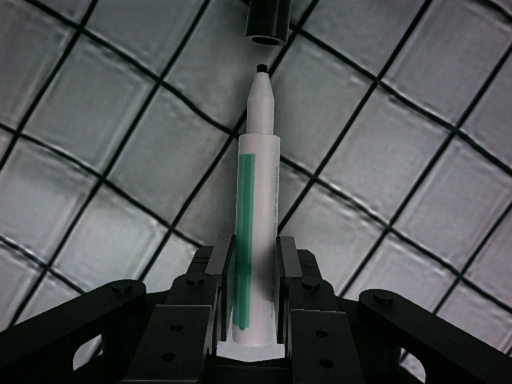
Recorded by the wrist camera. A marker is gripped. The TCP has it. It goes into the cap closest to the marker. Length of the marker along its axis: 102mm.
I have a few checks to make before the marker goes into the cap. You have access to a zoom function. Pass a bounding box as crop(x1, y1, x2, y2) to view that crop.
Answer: crop(200, 10, 340, 150)
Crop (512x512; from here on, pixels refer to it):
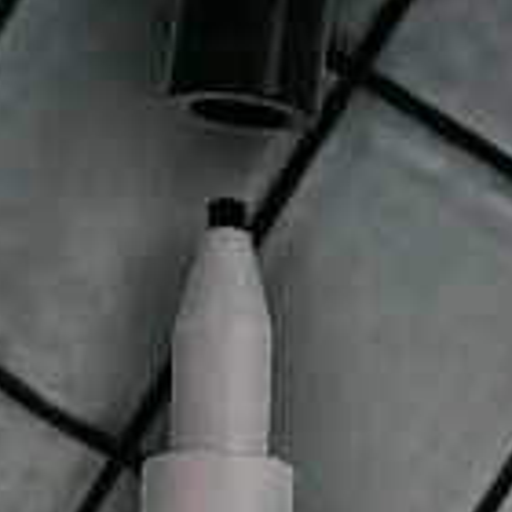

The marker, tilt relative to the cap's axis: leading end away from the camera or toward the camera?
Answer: Away

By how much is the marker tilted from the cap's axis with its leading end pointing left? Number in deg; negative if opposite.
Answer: 5

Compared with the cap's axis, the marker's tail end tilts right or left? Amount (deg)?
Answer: Right, 5°

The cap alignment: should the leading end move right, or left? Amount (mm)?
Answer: Right, 0.2 mm

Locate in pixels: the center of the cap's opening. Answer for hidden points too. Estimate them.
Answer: (240, 114)

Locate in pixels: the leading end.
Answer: (227, 205)

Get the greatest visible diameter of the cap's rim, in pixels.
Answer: 101 px

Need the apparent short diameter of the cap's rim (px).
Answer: 24 px

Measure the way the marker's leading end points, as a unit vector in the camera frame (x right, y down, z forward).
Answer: [0.04, -1.00, 0.06]

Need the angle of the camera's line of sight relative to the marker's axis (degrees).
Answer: 70°

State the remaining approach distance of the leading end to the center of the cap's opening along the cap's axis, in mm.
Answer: 8.7 mm

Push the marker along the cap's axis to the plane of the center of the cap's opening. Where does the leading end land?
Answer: (238, 118)

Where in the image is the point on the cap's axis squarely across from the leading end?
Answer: (229, 202)

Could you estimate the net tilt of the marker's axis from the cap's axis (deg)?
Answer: 12°
